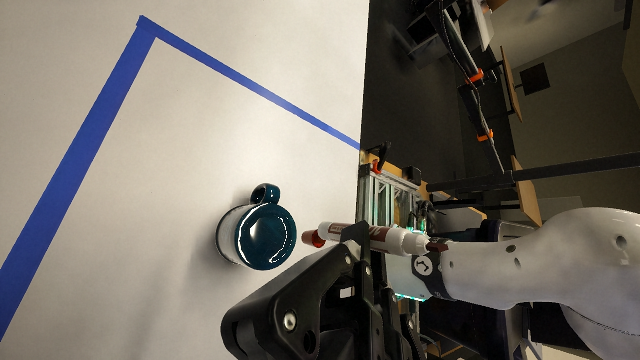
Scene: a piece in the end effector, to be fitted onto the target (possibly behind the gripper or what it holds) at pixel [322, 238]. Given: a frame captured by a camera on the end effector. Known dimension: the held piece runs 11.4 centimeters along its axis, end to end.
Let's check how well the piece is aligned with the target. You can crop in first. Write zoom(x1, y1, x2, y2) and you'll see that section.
zoom(280, 190, 380, 290)
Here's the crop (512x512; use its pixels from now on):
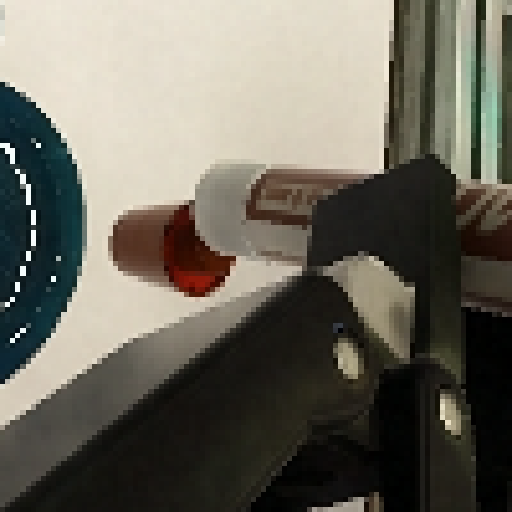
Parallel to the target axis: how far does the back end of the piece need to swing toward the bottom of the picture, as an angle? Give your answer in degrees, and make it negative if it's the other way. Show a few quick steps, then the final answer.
Leading end at [230, 206]
50 mm back along its center line: [413, 234]
If it were straight, that would be at [433, 211]
The difference has a component of 24.2 px toward the bottom of the picture
At about 6.61 px/mm, that's 24.2 / 6.61 = 3.7 mm
Its back end leans asin(3.7 / 50) = 4° that way, so its leading end points toward the top of the picture
Answer: -4
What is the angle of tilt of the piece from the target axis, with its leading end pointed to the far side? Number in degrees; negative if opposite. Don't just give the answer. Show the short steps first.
Leading end at [230, 206]
50 mm back along its center line: [413, 234]
If it were straight, that would be at [433, 211]
The difference has a component of 19.1 px to the near side
At about 4.22 px/mm, that's 19.1 / 4.22 = 4.5 mm
Its back end leans asin(4.5 / 50) = 5° that way, so its leading end points to the far side
Answer: 5
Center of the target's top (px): [217, 249]
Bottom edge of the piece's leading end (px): [226, 254]
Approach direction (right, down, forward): [-0.62, 0.17, 0.76]
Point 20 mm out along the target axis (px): [288, 254]
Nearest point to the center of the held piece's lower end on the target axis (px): [228, 250]
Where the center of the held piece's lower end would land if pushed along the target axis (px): [220, 205]
